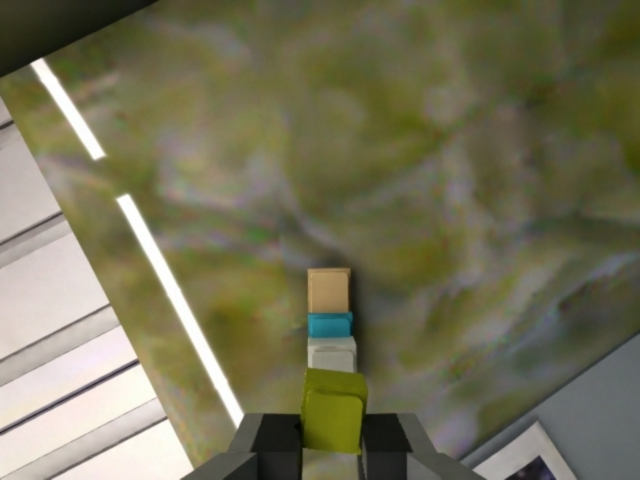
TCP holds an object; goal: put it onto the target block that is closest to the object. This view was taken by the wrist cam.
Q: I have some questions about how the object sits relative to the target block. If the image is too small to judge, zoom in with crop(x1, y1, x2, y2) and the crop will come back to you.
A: crop(260, 320, 410, 470)
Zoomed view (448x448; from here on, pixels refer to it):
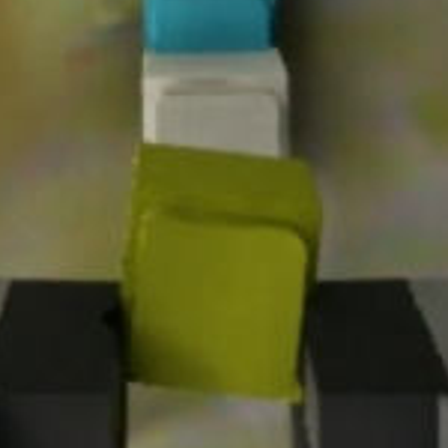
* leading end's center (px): (213, 235)
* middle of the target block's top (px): (218, 194)
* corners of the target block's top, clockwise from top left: (151, 92), (280, 90), (284, 295), (155, 298)
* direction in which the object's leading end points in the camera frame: [0.01, 0.01, 1.00]
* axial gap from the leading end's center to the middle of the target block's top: 13.0 mm
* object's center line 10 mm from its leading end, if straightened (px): (219, 299)
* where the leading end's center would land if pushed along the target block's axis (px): (207, 172)
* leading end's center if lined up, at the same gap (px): (225, 260)

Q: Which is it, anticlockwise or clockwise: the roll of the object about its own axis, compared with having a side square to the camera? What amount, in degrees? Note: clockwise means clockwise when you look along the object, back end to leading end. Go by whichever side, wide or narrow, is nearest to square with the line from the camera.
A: 10 deg clockwise

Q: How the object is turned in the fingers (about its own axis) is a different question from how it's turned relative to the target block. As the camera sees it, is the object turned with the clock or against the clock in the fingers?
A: with

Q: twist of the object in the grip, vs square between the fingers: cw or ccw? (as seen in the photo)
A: cw

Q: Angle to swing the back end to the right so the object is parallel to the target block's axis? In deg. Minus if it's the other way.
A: 1

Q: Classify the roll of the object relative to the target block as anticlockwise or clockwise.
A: clockwise

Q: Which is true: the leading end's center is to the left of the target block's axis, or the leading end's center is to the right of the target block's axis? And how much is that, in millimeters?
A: 0.9 mm left

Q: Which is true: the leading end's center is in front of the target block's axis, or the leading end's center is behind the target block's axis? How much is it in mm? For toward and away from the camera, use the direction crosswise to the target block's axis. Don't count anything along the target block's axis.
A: 2.4 mm in front
